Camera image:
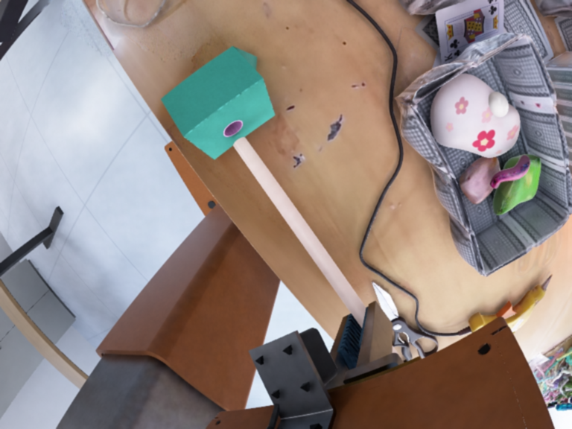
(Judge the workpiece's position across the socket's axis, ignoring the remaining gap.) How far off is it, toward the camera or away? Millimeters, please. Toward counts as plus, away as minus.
-7.5 mm
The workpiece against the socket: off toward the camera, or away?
away
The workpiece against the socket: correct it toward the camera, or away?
toward the camera
